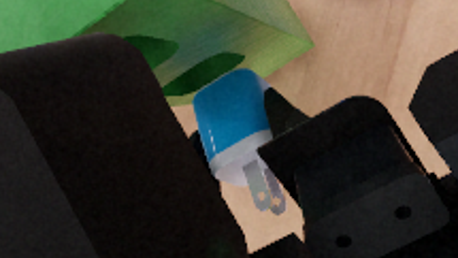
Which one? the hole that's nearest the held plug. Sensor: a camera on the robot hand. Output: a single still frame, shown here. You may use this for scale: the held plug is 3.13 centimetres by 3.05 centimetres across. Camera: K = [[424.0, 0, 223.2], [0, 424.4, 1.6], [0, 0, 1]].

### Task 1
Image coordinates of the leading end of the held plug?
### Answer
[230, 90]
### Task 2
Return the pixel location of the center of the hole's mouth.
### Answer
[203, 75]
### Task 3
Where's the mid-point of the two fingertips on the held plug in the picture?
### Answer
[240, 119]
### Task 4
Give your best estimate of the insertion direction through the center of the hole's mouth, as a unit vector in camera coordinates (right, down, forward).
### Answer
[-0.45, -0.81, 0.37]
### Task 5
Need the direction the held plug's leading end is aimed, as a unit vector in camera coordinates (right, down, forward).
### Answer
[-0.29, -0.69, 0.67]
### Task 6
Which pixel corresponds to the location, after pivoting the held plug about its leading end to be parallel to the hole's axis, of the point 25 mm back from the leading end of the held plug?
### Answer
[258, 145]
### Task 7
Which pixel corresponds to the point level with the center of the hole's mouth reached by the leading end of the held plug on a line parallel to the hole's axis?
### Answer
[219, 68]
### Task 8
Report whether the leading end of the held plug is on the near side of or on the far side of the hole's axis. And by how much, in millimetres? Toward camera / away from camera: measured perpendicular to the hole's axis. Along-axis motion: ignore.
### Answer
Can't tell exactly from this view: probably between 6.0 mm to the near side and 9.0 mm to the far side. I'd look again from closer, or from another side.
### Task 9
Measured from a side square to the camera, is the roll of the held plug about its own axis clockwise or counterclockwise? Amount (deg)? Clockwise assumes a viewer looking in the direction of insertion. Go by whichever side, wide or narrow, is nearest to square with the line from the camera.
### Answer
20.6 deg counterclockwise
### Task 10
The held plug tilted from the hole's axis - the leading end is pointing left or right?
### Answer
right
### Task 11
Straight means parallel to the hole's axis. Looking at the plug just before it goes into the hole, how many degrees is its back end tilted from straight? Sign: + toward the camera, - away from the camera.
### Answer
+19.9°
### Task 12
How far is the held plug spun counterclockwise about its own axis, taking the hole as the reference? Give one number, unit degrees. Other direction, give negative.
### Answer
-2.3
